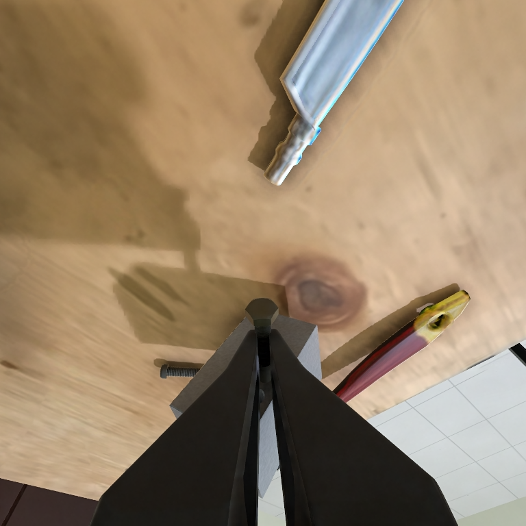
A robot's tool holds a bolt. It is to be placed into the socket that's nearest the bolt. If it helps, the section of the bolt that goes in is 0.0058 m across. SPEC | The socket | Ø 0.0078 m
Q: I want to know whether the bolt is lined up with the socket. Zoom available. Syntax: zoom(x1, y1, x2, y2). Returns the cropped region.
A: zoom(200, 300, 320, 420)
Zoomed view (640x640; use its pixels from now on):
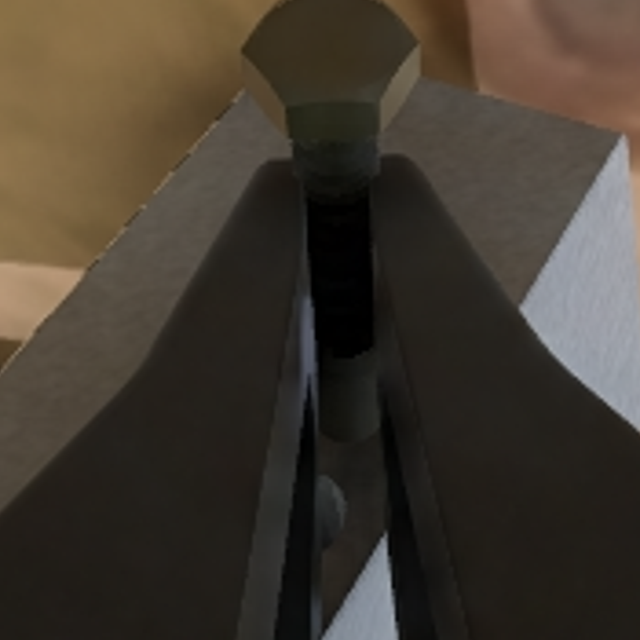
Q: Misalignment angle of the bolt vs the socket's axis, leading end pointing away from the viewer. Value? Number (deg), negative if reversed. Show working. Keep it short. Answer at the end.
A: Leading end at [348, 412]
30 mm back along its center line: [335, 156]
If it were straight, that would be at [280, 131]
The difference has a component of 35.1 px toward the viewer
At about 10.19 px/mm, that's 35.1 / 10.19 = 3.4 mm
Its tail end leans asin(3.4 / 30) = 7° that way, so its leading end points away from the viewer
Answer: 7
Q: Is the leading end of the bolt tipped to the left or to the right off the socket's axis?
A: Left
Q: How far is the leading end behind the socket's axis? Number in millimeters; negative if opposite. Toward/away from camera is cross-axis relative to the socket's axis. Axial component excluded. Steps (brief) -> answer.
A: Leading end at [348, 412], socket at [294, 515]
Gap along the axis ≈ 2.6 mm
Pushed straight in, it lands at [353, 433]
Its miss has a component of 61.0 px away from the viewer
Scale that way ≈ 11.11 px/mm
Offset = 61.0 / 11.11 = 5.5 mm
Answer: 5.5
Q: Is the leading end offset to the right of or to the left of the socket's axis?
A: Right
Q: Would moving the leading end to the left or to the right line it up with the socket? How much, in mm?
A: 6.1 mm left
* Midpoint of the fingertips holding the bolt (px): [339, 222]
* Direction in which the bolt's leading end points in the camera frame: [0.03, 0.80, 0.60]
